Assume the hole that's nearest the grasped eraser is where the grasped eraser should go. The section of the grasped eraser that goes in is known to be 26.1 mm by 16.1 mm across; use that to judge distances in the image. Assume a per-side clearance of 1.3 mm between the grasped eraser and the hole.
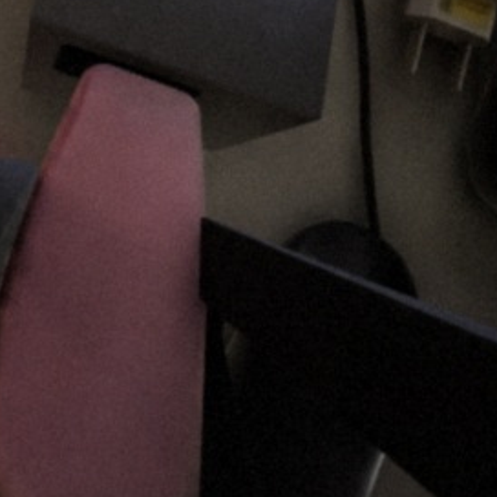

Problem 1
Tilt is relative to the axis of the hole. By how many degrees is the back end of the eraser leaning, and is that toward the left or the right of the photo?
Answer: 4°, toward the right.

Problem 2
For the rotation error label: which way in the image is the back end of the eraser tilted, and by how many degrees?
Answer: Right, 4°

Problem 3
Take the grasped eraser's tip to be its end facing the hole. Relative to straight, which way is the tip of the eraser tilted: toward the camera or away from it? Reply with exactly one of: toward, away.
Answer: away

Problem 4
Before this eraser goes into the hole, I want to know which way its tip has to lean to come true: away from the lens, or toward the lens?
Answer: Toward the lens

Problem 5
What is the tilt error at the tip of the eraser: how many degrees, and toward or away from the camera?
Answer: 25° away from the camera

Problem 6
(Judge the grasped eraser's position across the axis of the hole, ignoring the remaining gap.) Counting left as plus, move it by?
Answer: 2.6 mm

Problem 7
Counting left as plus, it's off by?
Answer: -2.6 mm

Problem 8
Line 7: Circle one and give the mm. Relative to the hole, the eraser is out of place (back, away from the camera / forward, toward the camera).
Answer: Forward, toward the camera, 4.7 mm

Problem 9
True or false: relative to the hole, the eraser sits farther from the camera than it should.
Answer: False
